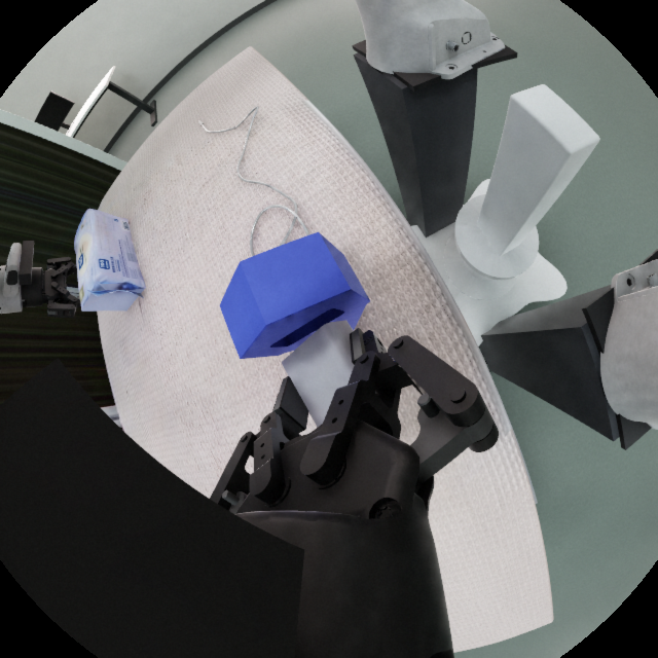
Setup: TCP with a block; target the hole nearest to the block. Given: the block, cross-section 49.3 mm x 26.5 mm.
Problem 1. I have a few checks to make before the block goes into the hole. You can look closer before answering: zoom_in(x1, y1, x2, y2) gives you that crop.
zoom_in(240, 270, 370, 400)
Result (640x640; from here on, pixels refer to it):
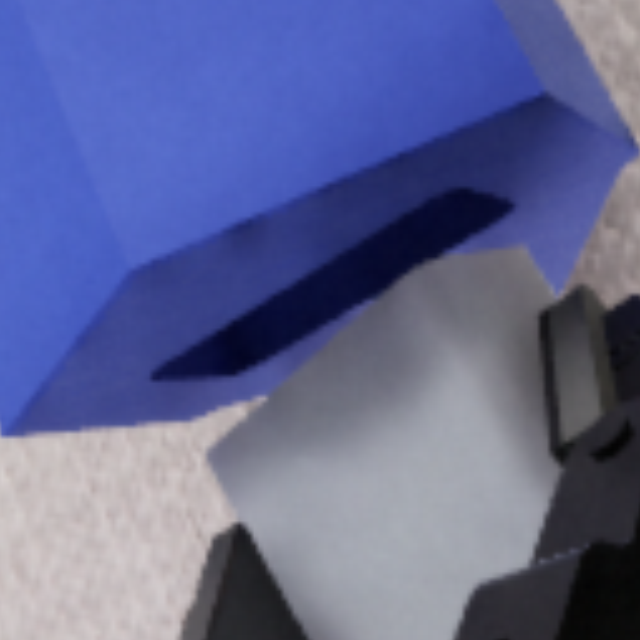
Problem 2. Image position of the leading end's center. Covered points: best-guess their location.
(361, 355)
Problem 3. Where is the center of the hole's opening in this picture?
(334, 291)
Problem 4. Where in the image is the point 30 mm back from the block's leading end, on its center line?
(474, 549)
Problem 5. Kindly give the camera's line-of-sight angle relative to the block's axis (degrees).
76°
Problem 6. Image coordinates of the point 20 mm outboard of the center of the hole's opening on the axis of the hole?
(399, 426)
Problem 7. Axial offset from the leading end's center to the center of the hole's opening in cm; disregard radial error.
0.87 cm
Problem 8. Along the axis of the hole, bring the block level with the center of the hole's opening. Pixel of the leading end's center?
(333, 298)
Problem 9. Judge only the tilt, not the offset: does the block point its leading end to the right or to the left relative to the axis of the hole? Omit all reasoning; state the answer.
left
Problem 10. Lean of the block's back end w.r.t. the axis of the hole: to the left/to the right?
right
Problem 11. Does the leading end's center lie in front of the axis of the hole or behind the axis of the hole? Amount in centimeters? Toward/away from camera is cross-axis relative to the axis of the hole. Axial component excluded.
Hard to tell from this view: somewhere between 0.40 cm in front and 0.80 cm behind. I'd look again from closer, or from another side.
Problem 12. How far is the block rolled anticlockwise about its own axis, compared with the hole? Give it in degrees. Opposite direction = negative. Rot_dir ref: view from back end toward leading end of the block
16
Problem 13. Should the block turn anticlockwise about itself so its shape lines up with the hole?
no
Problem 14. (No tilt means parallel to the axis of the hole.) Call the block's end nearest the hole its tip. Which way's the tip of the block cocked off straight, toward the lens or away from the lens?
Away
